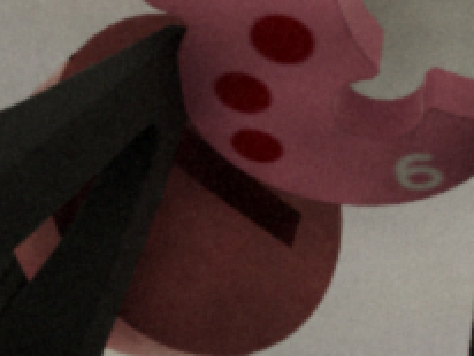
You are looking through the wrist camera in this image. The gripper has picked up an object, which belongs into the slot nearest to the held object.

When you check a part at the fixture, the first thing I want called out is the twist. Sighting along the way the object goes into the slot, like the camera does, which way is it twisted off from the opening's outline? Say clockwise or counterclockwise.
counterclockwise

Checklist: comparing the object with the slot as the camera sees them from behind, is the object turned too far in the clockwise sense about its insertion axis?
No

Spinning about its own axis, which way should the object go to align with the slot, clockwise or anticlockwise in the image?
It should go clockwise.

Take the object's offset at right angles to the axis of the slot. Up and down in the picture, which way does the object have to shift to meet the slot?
Down

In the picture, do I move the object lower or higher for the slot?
Move it lower in the picture.

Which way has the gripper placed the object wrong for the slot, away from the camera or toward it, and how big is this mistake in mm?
Toward the camera, 5.8 mm.

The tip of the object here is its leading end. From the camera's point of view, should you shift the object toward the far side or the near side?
The far side

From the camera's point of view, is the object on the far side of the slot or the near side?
The near side
